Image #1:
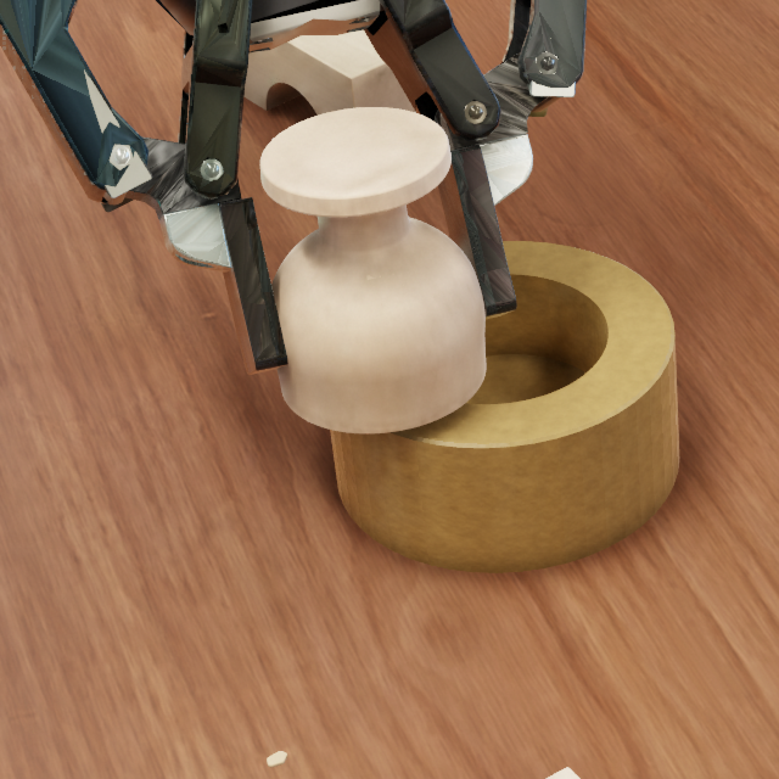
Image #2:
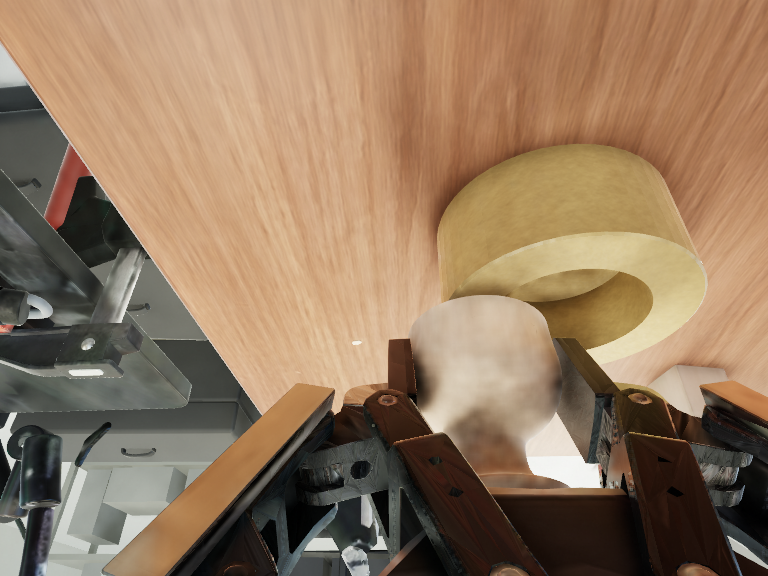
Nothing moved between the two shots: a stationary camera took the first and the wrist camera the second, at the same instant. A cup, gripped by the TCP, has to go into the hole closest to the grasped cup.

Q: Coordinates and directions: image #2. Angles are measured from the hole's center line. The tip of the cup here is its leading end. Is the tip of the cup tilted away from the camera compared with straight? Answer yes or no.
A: yes
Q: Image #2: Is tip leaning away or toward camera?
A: away
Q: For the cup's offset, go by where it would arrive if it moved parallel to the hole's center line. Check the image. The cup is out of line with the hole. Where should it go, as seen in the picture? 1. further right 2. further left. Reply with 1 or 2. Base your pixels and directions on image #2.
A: 1
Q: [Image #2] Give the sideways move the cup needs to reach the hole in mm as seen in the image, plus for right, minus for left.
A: +30 mm
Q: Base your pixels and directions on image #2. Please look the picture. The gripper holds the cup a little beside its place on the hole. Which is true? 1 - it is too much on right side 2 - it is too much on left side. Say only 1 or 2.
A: 2
